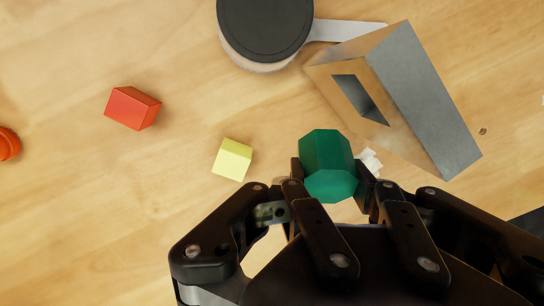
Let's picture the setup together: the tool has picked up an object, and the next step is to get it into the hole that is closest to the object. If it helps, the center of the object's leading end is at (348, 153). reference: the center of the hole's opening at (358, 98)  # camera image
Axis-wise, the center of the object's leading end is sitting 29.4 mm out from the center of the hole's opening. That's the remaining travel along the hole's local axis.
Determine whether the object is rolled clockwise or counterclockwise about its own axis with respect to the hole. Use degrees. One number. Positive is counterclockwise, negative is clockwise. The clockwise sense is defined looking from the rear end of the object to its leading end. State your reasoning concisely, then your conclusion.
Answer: Across its leading end, its midline runs from (343, 134) to (354, 176)
Matched to the hole, that would run from (347, 139) to (349, 171)
So it's rolled about 16° clockwise
So: -16
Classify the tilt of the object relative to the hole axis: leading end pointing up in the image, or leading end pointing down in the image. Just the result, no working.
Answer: down
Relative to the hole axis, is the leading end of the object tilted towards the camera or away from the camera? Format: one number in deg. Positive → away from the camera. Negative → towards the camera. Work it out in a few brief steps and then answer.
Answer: If it were straight, the object would be seen about 84° from end-on
It's seen about 107° from end-on
Its rear end leans 107 - 84 = 23° away from the camera, so its leading end points towards the camera
So: -23
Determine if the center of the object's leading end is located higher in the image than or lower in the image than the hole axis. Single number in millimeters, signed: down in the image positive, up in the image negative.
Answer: 24.0
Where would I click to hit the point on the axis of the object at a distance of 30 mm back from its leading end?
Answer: (312, 173)
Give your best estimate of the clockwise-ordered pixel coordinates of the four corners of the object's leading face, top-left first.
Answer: (335, 127), (350, 141), (362, 183), (345, 169)
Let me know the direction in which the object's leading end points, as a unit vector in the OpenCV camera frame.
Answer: [0.69, -0.48, -0.54]
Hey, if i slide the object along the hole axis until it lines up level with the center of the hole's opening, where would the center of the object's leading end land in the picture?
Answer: (384, 124)
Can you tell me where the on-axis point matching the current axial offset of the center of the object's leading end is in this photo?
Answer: (324, 127)
